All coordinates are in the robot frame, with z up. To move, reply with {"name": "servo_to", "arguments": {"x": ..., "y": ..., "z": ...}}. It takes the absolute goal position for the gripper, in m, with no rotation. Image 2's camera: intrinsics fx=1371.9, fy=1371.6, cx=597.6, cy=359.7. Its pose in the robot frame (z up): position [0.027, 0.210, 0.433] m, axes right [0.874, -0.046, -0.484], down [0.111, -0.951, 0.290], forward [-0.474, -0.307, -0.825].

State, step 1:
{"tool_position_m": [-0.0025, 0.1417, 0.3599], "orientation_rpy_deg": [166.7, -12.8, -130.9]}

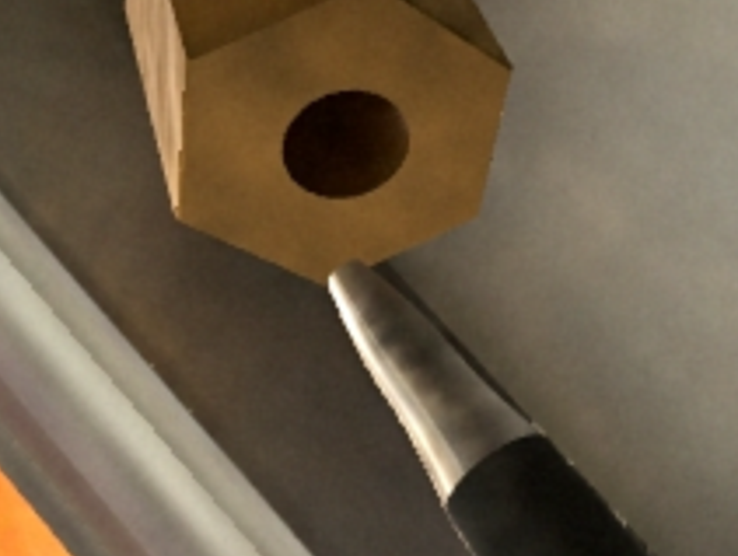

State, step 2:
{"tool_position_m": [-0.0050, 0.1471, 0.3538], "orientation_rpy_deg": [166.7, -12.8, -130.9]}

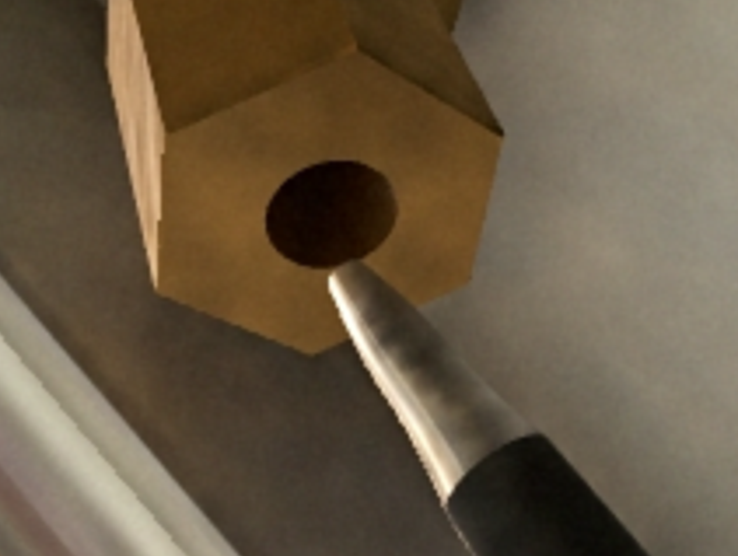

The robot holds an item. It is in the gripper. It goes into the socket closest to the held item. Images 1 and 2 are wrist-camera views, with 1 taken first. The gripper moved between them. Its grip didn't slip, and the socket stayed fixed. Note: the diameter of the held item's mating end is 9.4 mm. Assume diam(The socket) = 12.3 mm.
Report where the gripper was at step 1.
[-0.0025, 0.1417, 0.3599]
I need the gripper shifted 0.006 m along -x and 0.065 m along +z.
{"name": "servo_to", "arguments": {"x": -0.0110, "y": 0.1471, "z": 0.4188}}
